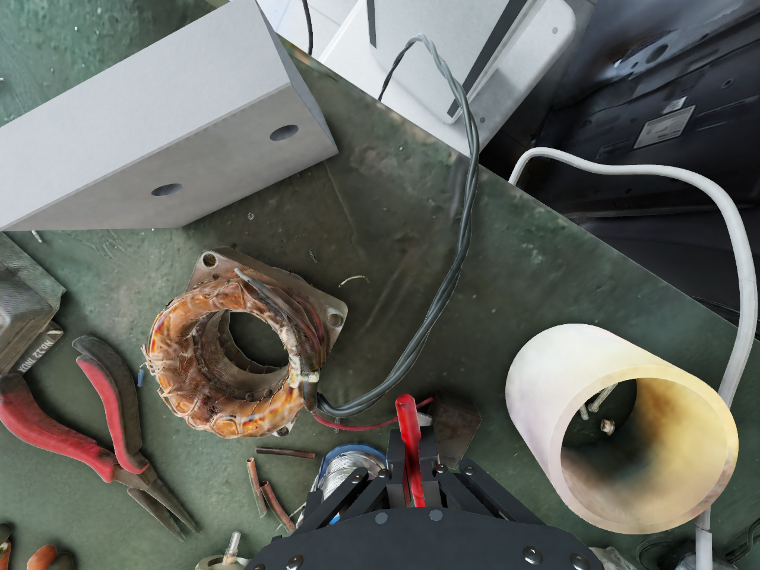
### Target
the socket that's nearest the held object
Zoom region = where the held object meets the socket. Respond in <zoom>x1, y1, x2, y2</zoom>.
<zoom>100, 40, 560, 500</zoom>
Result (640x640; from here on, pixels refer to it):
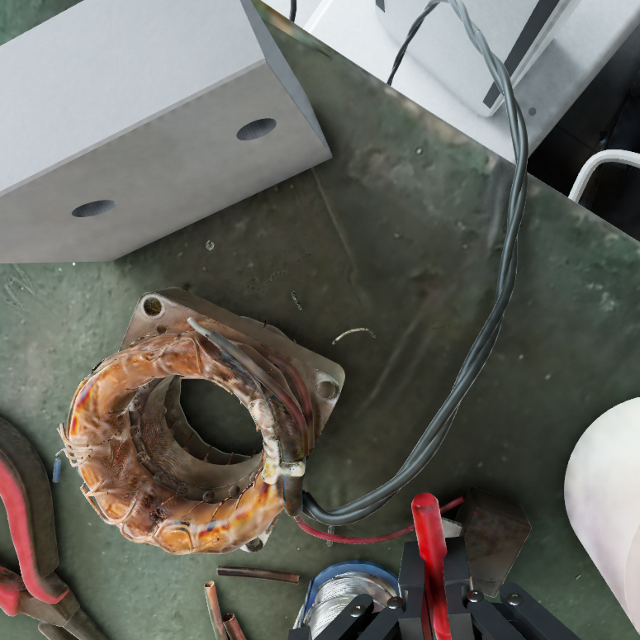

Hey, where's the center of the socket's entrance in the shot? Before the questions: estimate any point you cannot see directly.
[256, 129]

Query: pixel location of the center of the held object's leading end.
[423, 499]

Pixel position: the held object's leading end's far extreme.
[420, 491]

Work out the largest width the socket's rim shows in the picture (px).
43

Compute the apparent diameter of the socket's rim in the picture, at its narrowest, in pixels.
17

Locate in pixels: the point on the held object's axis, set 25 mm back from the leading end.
[437, 567]

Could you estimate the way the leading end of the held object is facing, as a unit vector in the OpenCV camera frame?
[-0.19, -0.95, -0.24]

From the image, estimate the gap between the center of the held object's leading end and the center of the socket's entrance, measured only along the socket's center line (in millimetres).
112

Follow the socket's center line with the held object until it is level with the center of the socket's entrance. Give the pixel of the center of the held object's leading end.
[256, 129]

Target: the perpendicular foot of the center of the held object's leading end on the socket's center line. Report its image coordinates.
[423, 498]

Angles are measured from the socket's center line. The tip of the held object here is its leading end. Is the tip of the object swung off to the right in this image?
Yes.

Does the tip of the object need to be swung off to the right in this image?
No.

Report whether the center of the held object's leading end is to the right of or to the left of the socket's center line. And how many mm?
0 mm

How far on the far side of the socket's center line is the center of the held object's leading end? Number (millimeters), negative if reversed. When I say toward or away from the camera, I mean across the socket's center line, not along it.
0

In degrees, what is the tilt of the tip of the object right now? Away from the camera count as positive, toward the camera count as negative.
-5°

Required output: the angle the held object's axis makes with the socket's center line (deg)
13
